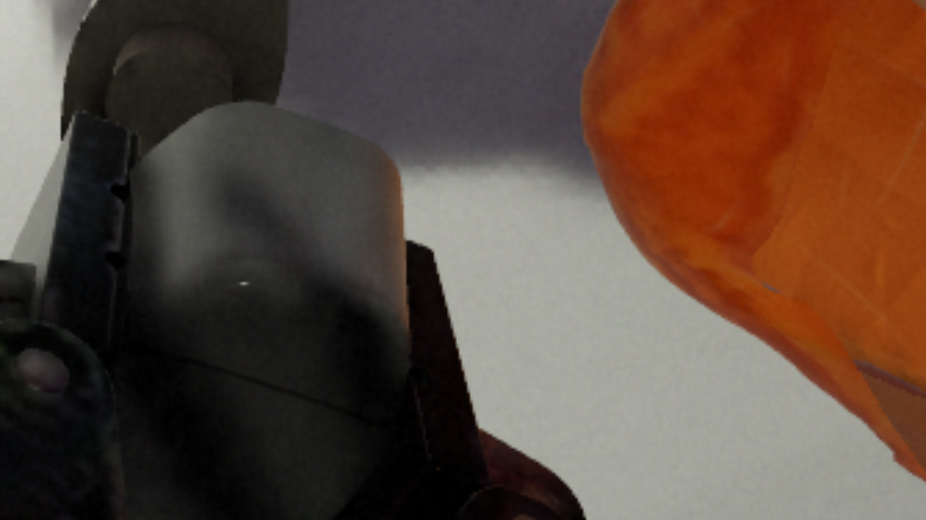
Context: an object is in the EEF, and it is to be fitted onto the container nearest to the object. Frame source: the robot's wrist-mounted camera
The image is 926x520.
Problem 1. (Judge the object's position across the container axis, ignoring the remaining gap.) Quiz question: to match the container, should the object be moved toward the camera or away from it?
Toward it
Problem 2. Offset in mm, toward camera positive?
-0.7 mm
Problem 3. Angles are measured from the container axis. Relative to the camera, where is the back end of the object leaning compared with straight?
Away from the camera
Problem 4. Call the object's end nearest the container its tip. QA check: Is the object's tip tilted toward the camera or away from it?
The tip is tilted 18.5° toward the camera.
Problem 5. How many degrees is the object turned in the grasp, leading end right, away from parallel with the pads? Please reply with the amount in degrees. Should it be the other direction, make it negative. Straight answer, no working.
-0.2
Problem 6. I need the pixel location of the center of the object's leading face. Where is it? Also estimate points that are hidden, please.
(228, 273)
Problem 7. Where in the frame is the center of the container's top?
(168, 106)
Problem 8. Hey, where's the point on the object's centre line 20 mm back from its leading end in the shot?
(219, 425)
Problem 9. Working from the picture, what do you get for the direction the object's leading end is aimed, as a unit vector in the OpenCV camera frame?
[0.07, -0.60, 0.80]
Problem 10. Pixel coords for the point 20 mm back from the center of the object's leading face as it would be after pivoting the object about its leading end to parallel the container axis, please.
(227, 371)
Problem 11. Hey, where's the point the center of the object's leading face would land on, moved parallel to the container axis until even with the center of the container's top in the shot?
(230, 116)
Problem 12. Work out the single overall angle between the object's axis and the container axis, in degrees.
18.6°
